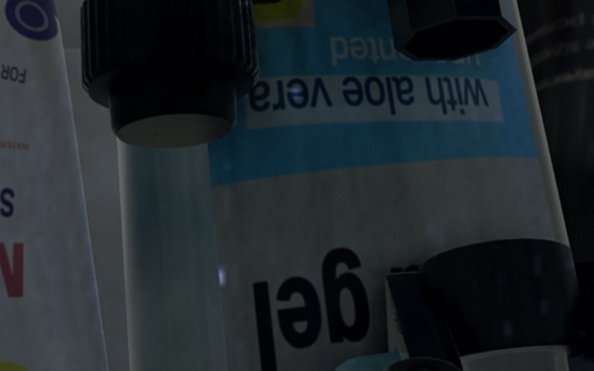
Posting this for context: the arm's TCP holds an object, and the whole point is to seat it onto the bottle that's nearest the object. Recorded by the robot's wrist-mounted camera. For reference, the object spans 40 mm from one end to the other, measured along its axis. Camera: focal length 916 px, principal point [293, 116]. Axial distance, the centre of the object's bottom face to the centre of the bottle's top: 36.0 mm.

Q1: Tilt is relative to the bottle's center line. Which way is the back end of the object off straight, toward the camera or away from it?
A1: Toward the camera, by 6°.
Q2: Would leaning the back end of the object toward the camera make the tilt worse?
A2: Yes
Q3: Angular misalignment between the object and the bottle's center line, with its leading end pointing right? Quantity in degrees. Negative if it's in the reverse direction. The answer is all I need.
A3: 0
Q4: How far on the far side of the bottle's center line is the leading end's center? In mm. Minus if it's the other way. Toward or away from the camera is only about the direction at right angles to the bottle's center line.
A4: 13.1
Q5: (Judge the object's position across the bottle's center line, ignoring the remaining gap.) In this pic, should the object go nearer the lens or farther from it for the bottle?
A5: Nearer
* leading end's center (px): [493, 258]
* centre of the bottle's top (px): [455, 39]
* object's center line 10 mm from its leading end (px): [503, 316]
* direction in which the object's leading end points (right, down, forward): [-0.08, -0.91, 0.40]
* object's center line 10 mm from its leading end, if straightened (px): [503, 317]
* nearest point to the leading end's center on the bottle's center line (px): [491, 247]
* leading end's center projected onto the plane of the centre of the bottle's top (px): [459, 64]
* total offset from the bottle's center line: 13.1 mm
